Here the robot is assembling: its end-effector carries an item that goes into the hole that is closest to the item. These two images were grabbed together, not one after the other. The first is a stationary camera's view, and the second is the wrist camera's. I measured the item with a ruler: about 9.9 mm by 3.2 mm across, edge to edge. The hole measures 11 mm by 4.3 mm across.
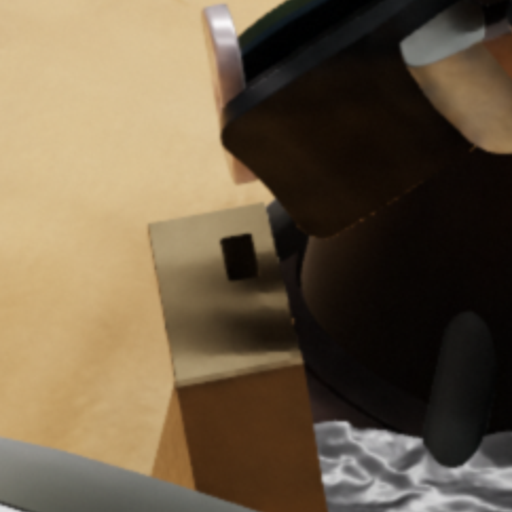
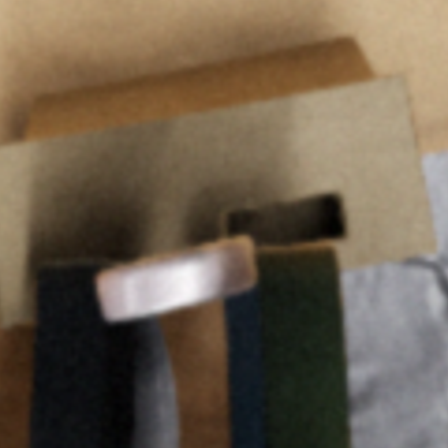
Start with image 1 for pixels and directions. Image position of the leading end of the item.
(243, 176)
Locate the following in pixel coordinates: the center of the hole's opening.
(240, 257)
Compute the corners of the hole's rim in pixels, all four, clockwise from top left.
(219, 238), (251, 232), (261, 276), (228, 282)
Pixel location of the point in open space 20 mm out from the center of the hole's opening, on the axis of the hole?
(217, 128)
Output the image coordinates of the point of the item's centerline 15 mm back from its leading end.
(227, 74)
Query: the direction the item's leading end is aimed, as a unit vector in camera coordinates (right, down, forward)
[0.11, 0.85, 0.51]
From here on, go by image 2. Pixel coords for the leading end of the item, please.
(194, 268)
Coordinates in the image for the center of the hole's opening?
(283, 225)
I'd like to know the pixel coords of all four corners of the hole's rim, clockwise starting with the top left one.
(216, 212), (341, 190), (350, 238), (225, 261)
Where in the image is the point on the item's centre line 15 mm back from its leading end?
(180, 277)
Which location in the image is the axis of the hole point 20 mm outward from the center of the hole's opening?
(281, 227)
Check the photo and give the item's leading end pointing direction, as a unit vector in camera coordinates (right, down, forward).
[0.09, 0.22, 0.97]
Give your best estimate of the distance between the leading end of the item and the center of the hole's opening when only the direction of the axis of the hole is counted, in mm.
16 mm
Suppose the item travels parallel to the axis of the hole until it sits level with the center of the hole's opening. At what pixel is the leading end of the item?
(206, 262)
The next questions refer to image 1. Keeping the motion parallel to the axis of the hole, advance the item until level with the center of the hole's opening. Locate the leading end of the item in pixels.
(261, 282)
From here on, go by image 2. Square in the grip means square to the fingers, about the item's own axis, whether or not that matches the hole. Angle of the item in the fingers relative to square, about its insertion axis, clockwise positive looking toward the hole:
-10°
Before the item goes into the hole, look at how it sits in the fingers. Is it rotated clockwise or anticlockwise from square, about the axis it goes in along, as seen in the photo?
It's rotated anticlockwise from square.
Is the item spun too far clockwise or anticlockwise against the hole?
anticlockwise
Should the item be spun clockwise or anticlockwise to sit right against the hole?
clockwise
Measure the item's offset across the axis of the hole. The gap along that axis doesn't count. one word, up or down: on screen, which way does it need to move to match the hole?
up
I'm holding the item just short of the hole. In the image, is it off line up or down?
down
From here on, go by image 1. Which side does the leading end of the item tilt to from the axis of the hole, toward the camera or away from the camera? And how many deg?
0°
